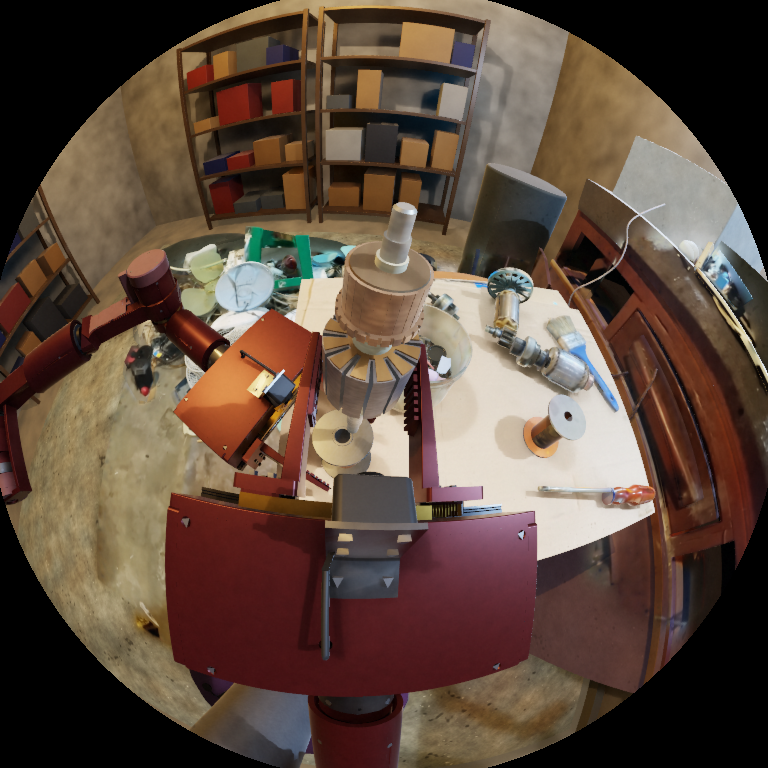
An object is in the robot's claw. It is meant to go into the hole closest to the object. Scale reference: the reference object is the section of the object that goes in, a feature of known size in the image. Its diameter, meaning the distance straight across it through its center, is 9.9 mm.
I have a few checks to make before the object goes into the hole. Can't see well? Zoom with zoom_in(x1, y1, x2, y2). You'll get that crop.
zoom_in(290, 380, 390, 480)
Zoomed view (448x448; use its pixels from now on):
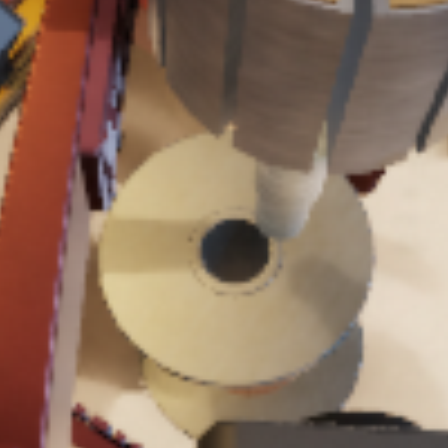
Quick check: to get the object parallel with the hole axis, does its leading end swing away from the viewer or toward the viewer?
toward
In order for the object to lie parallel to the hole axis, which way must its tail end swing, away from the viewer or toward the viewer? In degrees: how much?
away, 4.1°
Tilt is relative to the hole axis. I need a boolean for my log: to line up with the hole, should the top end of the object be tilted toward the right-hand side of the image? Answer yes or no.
no
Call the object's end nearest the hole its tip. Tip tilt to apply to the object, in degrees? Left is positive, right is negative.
-5.2°
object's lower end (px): [279, 217]
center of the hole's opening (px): [235, 250]
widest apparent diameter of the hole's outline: 69 px
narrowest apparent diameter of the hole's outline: 64 px
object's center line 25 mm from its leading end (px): [290, 167]
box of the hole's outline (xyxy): [200, 218, 270, 283]
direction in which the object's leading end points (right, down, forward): [-0.18, 0.48, 0.86]
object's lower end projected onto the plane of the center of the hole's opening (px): [281, 246]
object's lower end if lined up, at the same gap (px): [230, 221]
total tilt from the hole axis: 6.6°
